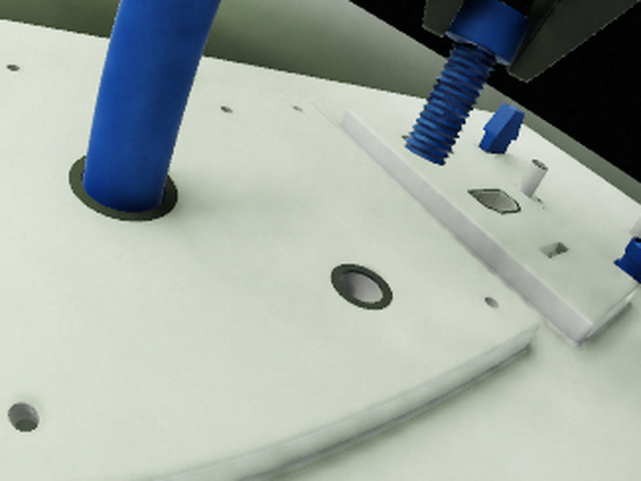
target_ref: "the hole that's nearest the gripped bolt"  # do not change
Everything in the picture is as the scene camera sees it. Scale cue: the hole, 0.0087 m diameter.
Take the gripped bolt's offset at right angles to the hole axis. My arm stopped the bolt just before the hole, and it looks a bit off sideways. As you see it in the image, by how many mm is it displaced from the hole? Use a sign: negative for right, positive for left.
+1.2 mm
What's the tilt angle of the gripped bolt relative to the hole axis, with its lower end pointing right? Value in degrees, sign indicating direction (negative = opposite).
0
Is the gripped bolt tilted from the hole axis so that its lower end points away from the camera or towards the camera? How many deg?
11° towards
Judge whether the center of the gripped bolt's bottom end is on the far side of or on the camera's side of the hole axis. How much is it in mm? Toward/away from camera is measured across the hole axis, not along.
3.1 mm to the far side
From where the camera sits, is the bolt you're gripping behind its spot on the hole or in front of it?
Behind
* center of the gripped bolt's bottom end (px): [423, 155]
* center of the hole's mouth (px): [362, 286]
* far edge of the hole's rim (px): [368, 274]
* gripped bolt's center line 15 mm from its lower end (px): [463, 76]
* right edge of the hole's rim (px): [382, 296]
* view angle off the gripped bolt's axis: 82°
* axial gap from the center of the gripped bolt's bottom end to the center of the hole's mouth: 28.0 mm
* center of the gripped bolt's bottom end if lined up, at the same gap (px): [427, 163]
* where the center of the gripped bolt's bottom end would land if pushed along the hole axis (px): [360, 275]
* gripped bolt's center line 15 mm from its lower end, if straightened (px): [462, 77]
